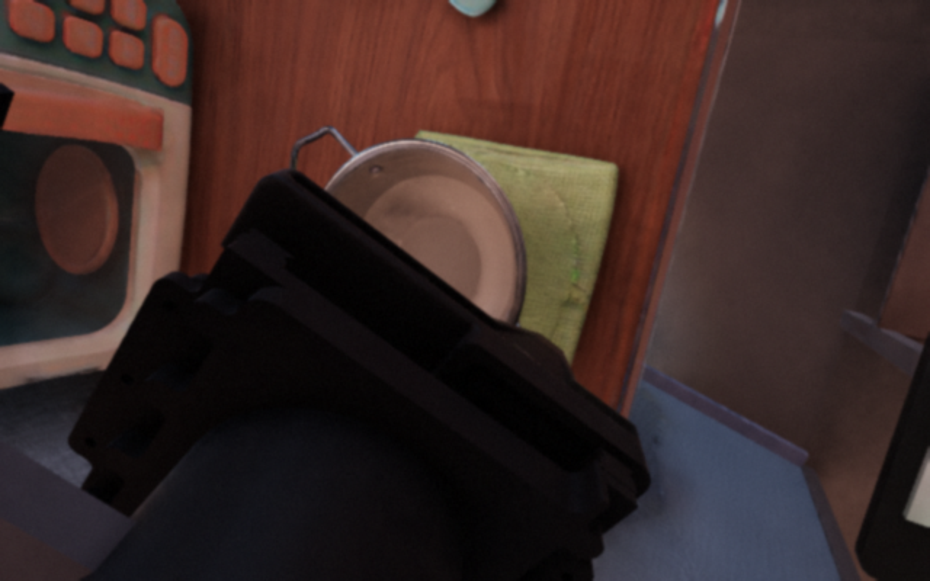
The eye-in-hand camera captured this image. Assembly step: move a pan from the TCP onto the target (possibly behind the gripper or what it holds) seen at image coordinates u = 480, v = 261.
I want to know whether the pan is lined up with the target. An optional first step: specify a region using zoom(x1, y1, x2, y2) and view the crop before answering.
zoom(270, 0, 770, 500)
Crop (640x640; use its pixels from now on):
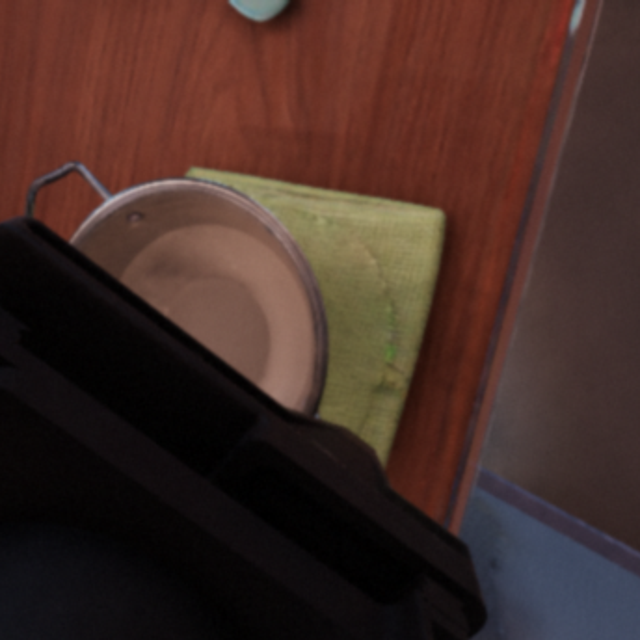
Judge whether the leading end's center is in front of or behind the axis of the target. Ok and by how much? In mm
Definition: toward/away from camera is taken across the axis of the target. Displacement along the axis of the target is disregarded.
Behind, 6.8 mm
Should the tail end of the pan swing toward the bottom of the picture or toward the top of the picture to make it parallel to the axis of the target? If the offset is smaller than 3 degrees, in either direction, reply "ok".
ok
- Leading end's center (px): [215, 339]
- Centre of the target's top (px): [269, 335]
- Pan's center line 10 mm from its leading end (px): [201, 340]
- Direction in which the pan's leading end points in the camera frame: [0.42, -0.09, 0.90]
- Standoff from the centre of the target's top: 30.0 mm
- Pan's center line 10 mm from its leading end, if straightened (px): [201, 340]
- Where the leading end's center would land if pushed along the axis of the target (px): [253, 335]
